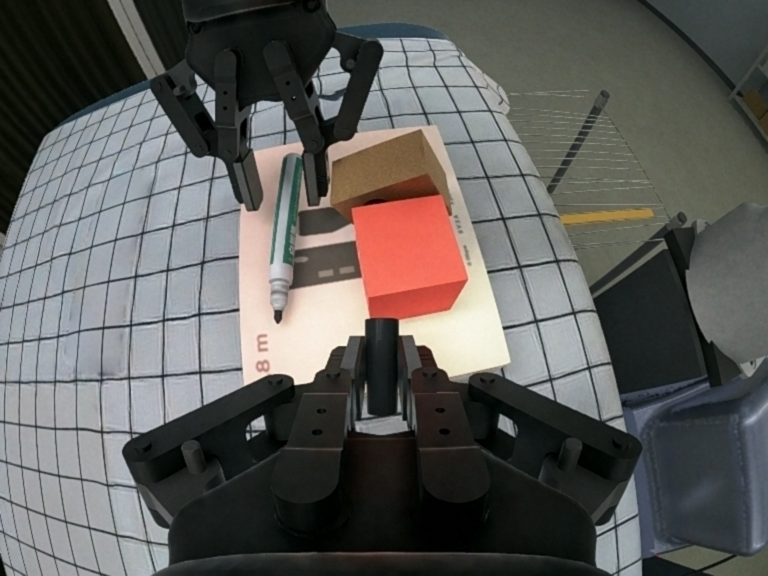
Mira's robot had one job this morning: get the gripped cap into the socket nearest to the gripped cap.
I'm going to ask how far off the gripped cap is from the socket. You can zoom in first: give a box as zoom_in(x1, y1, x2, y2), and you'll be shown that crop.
zoom_in(230, 80, 600, 450)
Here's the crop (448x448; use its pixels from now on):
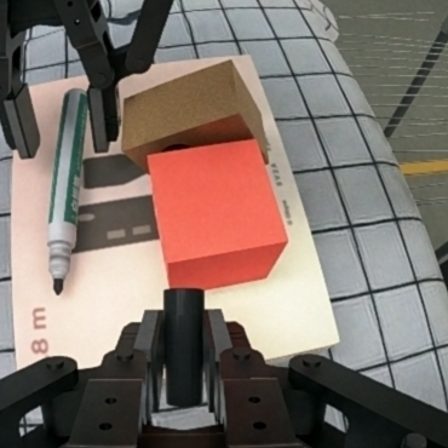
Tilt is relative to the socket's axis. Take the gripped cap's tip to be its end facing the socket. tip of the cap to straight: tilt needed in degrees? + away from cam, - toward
+9°
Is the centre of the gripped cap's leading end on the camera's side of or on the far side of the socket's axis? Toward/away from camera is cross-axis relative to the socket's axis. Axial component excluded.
camera's side
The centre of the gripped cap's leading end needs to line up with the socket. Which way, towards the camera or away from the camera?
away
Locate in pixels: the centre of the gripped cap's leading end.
(183, 290)
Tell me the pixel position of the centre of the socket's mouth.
(178, 154)
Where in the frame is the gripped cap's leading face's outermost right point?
(204, 290)
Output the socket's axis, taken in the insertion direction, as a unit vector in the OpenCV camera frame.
[-0.04, -0.93, 0.36]
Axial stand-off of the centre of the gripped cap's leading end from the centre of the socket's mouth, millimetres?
67.9 mm
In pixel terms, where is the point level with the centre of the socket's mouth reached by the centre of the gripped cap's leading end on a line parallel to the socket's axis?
(178, 142)
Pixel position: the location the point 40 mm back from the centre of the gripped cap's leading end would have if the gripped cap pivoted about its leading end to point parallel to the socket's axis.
(188, 396)
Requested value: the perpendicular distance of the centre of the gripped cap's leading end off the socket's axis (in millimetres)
9.7 mm
